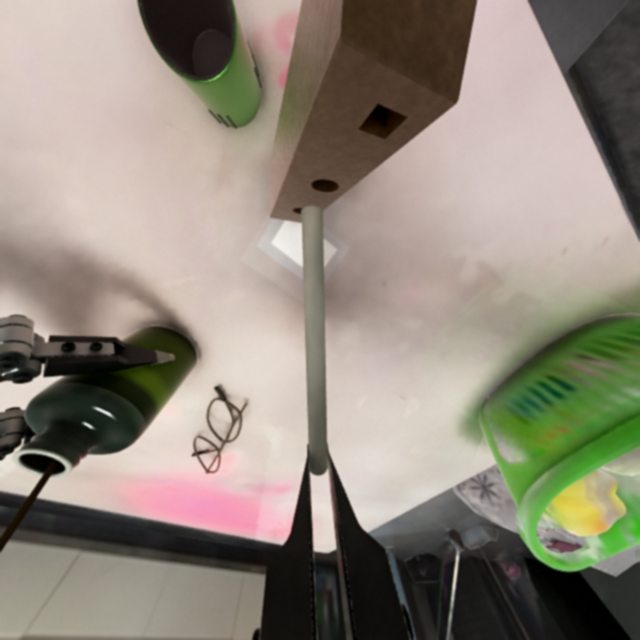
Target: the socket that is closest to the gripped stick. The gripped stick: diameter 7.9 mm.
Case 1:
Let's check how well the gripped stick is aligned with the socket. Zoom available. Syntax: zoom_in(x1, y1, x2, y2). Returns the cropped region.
zoom_in(270, 160, 440, 330)
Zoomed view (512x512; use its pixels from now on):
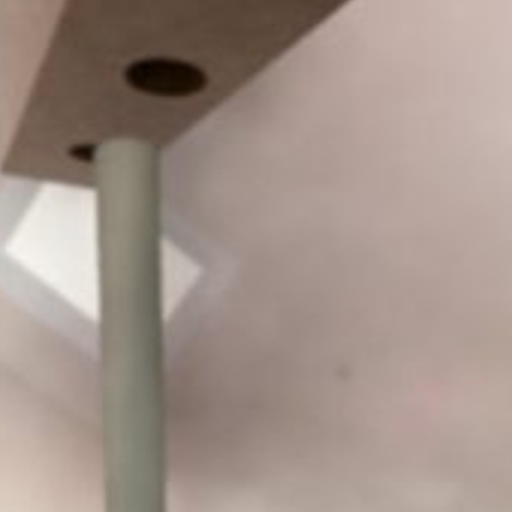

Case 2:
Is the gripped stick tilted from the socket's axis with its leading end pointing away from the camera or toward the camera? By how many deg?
7° away

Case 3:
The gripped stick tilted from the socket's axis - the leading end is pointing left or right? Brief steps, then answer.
Leading end at (126, 150)
30 mm back along its center line: (132, 399)
If it were straight, that would be at (112, 397)
The difference has a component of 21.0 px right
At about 7.69 px/mm, that's 21.0 / 7.69 = 2.7 mm
Its rear end leans asin(2.7 / 30) = 5° that way, so its leading end points left
Answer: Left

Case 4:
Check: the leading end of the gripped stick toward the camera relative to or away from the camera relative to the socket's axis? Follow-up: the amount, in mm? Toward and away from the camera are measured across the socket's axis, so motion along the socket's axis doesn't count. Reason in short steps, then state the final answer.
Leading end at (126, 150), socket at (165, 78)
Gap along the axis ≈ 7.4 mm
Pushed straight in, it lands at (130, 81)
Its miss has a component of 6.6 px away from the camera
Scale that way ≈ 3.78 px/mm
Offset = 6.6 / 3.78 = 1.7 mm
Answer: 1.7 mm away

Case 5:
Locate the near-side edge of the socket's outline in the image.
(168, 58)

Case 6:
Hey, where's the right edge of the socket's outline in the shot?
(208, 82)

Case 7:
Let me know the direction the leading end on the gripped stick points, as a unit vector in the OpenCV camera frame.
[-0.02, -0.99, -0.11]

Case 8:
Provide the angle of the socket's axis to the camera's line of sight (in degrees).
68

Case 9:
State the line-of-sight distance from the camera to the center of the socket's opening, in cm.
8.3 cm

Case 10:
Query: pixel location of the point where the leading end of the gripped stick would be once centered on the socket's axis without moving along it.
(160, 148)

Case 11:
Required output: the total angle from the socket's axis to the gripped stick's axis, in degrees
9
